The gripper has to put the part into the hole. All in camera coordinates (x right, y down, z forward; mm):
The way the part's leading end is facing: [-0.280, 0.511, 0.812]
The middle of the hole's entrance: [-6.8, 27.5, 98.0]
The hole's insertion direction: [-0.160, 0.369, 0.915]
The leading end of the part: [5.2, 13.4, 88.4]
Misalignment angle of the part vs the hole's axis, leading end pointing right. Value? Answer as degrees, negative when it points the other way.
-7.2

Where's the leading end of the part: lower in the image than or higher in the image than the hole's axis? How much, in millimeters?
higher, 9 mm

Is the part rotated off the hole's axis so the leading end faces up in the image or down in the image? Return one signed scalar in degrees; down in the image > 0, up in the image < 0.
9.8

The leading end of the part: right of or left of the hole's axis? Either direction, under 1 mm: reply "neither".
right
